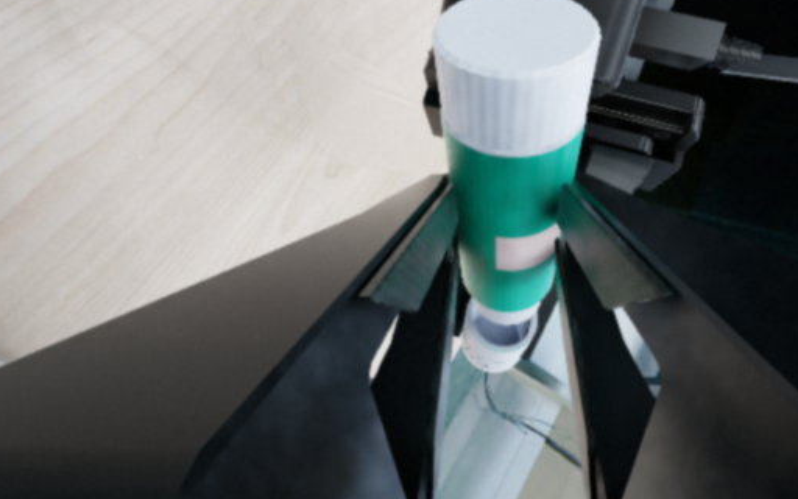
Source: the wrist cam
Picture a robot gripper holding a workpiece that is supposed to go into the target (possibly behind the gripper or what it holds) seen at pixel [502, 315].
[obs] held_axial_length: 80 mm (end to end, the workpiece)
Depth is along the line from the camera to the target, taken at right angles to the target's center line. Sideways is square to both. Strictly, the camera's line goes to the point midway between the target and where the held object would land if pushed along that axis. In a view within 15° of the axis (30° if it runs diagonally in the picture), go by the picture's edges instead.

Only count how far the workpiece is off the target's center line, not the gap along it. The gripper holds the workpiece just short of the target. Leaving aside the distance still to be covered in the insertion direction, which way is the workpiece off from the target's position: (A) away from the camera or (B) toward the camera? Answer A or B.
B

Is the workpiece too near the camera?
Yes

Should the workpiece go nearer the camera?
No

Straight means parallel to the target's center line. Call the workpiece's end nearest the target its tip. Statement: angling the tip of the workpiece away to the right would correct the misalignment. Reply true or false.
false

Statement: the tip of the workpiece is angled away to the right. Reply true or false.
true

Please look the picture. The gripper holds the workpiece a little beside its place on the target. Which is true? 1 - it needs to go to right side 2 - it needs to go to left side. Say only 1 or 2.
1

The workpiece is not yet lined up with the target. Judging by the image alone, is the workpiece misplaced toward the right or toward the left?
Toward the left

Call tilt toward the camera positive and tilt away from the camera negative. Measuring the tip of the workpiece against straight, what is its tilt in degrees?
+2°

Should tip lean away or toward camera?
away
